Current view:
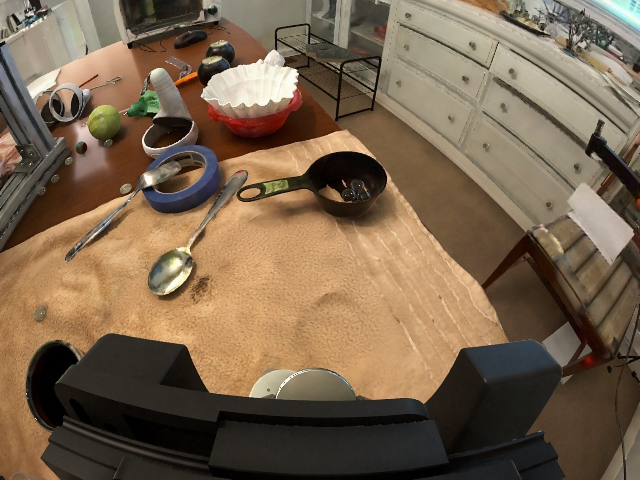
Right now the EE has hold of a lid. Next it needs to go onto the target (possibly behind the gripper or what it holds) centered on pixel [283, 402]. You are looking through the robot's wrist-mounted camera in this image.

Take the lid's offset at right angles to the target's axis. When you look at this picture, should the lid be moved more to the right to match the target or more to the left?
left

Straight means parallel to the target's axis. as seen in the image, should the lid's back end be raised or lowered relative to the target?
it should be raised.

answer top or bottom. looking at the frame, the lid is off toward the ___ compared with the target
bottom

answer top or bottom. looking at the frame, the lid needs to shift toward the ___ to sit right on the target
top
